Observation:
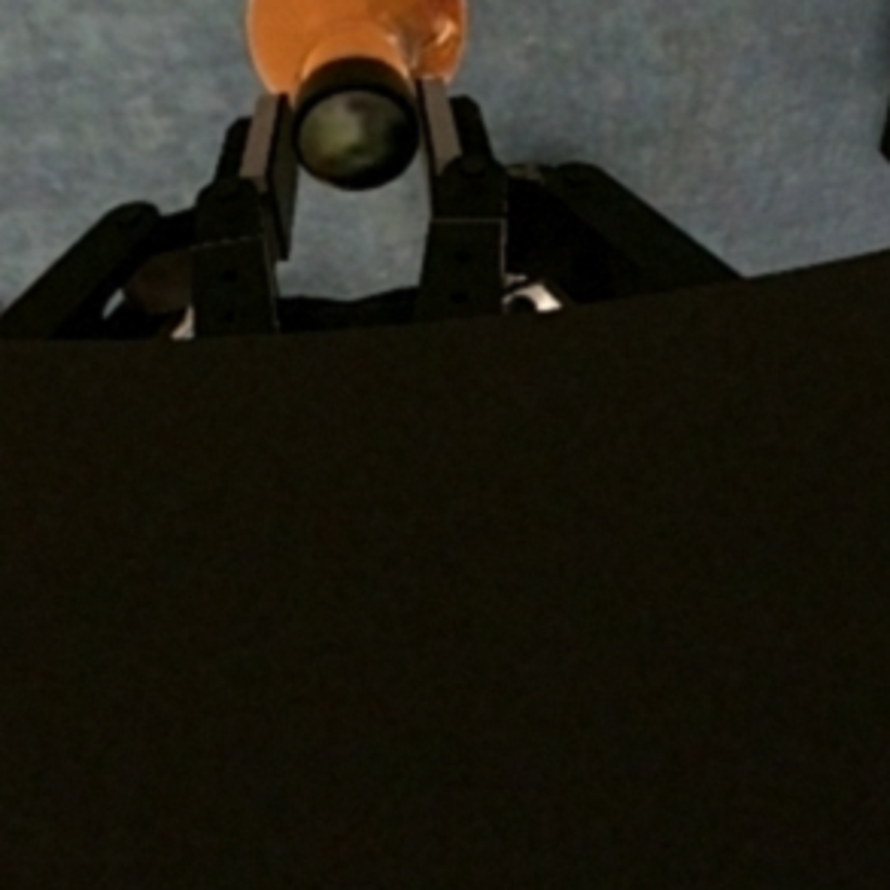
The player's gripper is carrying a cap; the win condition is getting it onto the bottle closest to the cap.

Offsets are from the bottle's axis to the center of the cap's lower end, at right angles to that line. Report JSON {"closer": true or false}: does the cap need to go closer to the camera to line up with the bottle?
{"closer": true}
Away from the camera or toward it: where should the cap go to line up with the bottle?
Toward it
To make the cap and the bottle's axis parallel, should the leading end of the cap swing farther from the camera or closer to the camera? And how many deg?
1 degree farther
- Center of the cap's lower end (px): (355, 109)
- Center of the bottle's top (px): (354, 99)
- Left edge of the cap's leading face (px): (292, 107)
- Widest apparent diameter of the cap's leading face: 123 px
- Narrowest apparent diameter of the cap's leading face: 107 px
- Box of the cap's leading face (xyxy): [293, 53, 416, 161]
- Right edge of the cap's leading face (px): (417, 111)
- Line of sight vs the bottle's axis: 28 degrees
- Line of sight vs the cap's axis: 30 degrees
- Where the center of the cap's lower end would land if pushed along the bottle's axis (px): (355, 105)
